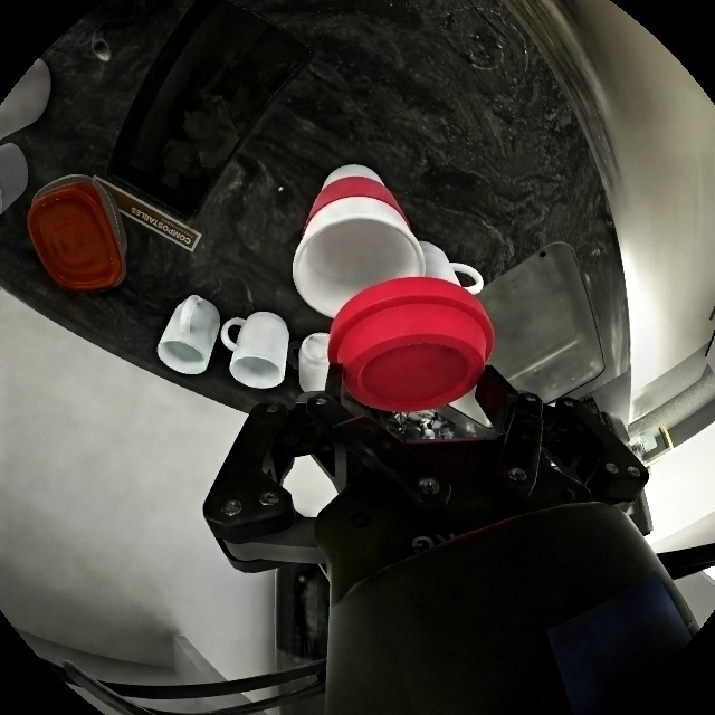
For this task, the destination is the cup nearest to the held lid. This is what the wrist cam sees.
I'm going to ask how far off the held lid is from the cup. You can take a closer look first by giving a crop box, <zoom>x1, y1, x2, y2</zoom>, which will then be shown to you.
<zoom>230, 110, 570, 450</zoom>
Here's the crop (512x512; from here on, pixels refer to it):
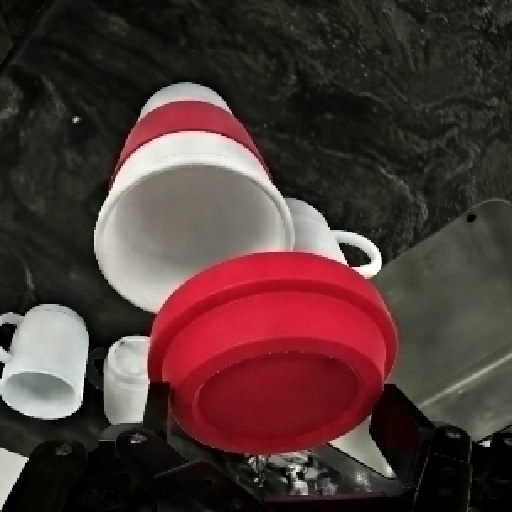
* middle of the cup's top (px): (195, 250)
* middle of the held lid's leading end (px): (270, 344)
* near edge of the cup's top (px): (175, 160)
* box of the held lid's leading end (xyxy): [150, 250, 386, 408]
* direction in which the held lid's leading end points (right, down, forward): [0.00, -0.80, 0.60]
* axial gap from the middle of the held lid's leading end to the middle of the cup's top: 47.5 mm
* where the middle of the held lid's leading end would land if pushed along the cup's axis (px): (255, 269)
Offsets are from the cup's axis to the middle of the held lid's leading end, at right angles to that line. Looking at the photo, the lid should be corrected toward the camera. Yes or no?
Yes
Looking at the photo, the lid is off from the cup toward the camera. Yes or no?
No
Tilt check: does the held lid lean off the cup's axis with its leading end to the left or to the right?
right
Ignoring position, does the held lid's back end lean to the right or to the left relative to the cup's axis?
left
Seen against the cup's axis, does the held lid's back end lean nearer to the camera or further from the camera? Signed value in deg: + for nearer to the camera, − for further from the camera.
-1
